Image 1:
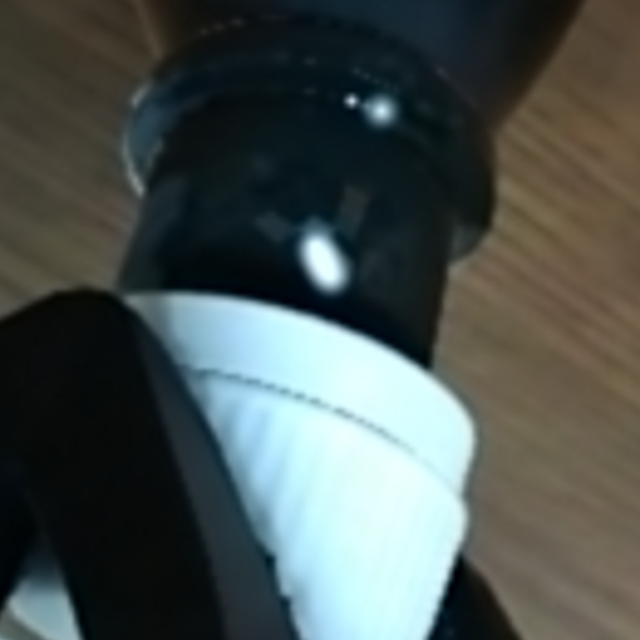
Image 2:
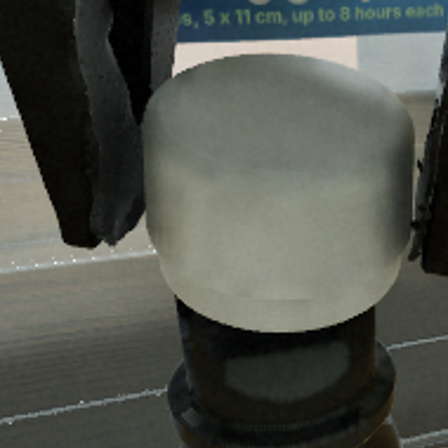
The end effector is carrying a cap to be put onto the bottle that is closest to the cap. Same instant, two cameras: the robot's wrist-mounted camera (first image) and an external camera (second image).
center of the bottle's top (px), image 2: (278,283)
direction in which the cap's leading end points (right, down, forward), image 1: [0.31, -0.89, 0.33]

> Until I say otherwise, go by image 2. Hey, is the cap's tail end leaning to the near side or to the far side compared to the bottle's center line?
near side

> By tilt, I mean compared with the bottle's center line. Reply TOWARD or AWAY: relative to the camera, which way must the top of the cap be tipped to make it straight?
AWAY
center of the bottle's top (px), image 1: (268,342)

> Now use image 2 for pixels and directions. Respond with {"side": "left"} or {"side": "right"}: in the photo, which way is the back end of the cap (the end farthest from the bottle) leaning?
{"side": "right"}

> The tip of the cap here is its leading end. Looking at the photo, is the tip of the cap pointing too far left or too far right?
It's pointing too far left.
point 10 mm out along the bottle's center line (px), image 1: (239,459)
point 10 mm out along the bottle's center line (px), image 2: (272,213)
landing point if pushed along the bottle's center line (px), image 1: (290,345)
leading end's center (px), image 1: (281,385)
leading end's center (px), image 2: (285,254)

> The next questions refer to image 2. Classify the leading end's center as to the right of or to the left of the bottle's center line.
right
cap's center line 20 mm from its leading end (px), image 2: (284,119)
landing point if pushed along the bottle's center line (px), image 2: (287,277)
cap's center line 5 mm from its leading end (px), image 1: (261,448)
